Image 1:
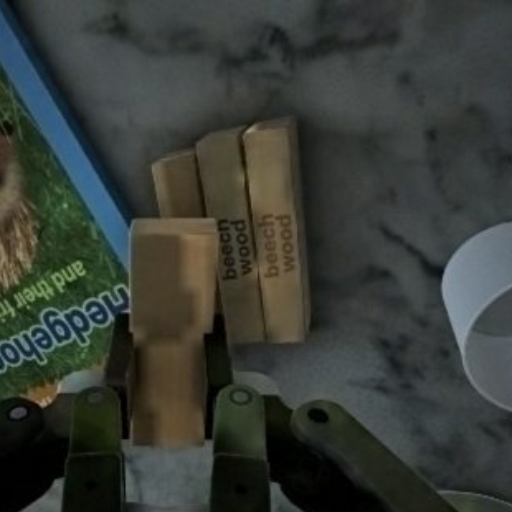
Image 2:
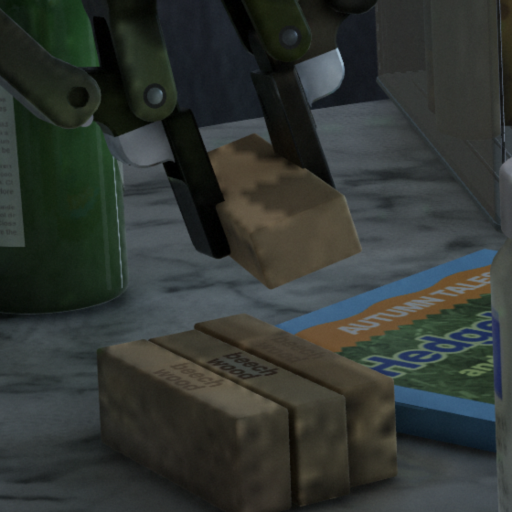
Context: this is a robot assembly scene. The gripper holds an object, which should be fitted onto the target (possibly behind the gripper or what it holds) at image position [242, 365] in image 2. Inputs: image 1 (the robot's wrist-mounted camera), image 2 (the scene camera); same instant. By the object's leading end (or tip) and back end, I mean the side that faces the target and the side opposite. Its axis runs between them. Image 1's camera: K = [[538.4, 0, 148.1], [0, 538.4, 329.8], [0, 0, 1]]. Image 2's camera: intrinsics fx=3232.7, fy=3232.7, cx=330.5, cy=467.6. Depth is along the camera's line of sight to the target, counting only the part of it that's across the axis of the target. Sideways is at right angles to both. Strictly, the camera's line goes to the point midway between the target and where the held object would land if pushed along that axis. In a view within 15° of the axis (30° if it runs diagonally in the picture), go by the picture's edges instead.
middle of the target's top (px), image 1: [233, 249]
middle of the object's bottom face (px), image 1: [170, 328]
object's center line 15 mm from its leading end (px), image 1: [170, 351]
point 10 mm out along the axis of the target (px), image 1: [228, 259]
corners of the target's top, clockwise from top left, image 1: [193, 143], [238, 134], [268, 342], [228, 344]
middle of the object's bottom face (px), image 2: [272, 237]
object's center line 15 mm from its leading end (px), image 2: [253, 182]
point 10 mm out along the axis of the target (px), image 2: [240, 326]
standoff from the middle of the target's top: 26 mm
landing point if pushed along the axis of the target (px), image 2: [277, 337]
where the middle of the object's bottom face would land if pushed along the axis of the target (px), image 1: [188, 297]

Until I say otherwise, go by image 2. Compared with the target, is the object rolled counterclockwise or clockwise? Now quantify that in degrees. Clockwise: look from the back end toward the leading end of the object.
clockwise, 13°

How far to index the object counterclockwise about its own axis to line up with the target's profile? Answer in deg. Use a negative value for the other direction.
13

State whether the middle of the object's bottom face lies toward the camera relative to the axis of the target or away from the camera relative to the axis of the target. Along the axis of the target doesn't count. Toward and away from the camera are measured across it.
away

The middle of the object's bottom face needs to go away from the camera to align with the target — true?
no

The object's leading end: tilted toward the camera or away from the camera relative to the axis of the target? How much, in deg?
away, 4°

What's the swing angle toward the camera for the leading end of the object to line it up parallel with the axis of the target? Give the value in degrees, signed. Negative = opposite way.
4

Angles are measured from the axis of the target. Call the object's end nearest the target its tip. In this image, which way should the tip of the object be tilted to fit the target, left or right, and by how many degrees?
Left, 14 degrees

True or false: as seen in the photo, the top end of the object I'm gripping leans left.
True
